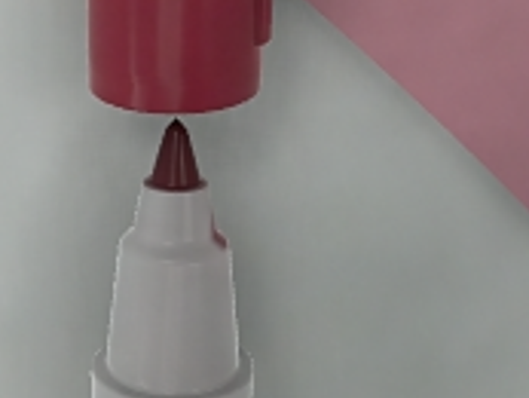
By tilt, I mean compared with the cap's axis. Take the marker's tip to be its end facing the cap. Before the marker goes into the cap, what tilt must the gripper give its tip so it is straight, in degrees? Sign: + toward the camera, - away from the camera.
+7°

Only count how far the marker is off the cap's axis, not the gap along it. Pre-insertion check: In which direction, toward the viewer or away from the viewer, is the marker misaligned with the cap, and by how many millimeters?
Toward the viewer, 1.5 mm

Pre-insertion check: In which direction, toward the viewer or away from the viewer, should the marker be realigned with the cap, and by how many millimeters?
Away from the viewer, 1.5 mm
